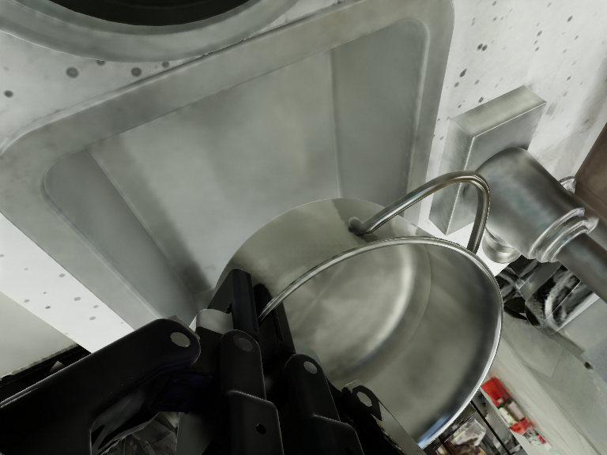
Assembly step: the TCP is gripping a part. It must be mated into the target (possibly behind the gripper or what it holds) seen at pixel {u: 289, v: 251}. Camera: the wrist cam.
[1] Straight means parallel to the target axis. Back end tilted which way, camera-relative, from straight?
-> Toward the camera.
